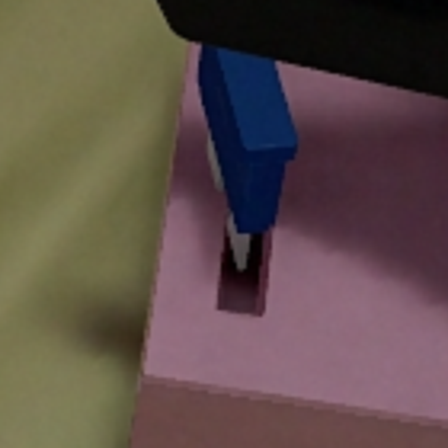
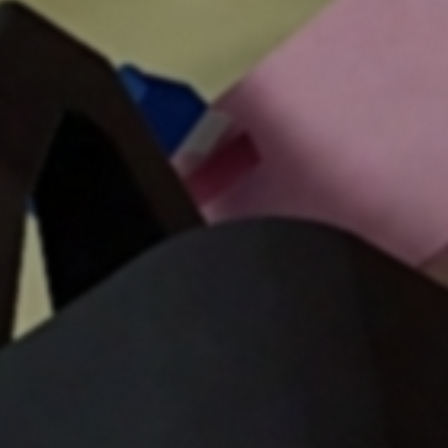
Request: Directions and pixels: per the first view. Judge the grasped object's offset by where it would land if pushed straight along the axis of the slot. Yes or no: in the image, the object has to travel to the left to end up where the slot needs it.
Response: No
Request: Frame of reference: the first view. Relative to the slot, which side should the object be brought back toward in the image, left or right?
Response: Right
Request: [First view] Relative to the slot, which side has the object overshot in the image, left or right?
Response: Left
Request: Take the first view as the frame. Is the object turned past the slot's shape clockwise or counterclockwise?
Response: counterclockwise
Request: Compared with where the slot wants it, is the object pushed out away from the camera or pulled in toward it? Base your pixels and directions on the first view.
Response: Pushed out
